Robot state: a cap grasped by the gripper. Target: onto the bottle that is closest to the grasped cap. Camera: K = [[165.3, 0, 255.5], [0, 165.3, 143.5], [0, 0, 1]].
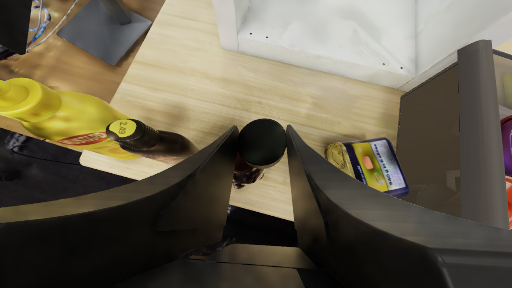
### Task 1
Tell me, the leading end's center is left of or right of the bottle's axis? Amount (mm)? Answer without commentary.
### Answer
right, 18.0 mm

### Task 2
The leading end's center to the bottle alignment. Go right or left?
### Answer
left

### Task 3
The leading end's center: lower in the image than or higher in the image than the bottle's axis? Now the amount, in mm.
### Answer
higher, 4.4 mm

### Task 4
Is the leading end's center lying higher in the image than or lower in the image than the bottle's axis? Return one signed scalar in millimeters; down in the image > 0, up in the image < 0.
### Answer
-4.4

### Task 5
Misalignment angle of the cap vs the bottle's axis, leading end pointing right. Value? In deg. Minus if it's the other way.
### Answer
+8

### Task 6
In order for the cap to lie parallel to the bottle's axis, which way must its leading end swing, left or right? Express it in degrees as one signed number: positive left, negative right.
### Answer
+8

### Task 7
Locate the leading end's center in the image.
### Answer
(262,146)

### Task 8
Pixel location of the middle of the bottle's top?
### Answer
(241,153)

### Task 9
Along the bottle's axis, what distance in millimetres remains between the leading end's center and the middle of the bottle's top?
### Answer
Can't tell exactly from nearly end-on: probably 9 to 25 mm. A look from the side would help.

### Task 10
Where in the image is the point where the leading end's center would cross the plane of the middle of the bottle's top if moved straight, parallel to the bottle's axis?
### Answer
(261,149)

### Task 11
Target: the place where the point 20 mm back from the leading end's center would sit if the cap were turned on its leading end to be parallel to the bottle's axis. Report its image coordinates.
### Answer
(264,139)
